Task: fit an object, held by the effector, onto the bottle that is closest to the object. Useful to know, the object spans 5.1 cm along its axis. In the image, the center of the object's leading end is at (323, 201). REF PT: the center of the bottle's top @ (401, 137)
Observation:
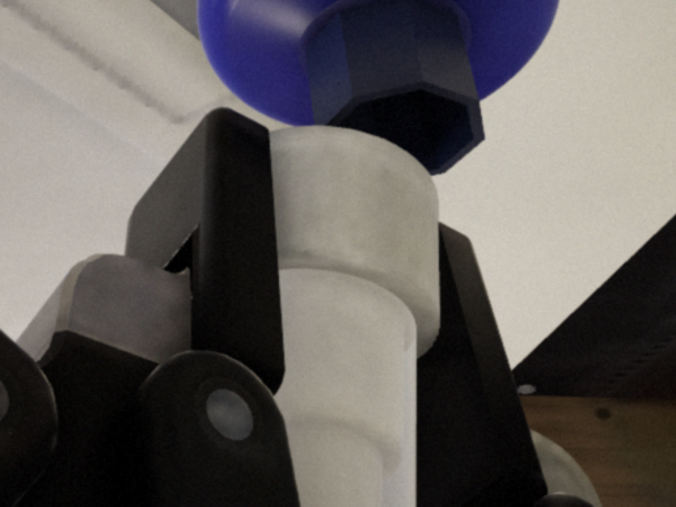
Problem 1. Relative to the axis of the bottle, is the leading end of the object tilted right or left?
Right
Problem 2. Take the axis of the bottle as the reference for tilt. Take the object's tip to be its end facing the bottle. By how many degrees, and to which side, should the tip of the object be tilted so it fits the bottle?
9° to the left
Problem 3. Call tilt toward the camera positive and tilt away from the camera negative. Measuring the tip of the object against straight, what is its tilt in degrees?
-7°
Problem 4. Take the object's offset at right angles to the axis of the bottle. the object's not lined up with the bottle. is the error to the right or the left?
to the left
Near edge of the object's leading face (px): (308, 124)
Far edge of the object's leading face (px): (335, 266)
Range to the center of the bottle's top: 12.1 cm
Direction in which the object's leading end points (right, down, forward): [0.09, -0.74, 0.67]
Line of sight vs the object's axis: 52 degrees
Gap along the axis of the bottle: 8.7 mm
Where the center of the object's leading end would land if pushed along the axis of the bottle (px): (315, 143)
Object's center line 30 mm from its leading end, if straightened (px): (354, 449)
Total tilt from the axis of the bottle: 11 degrees
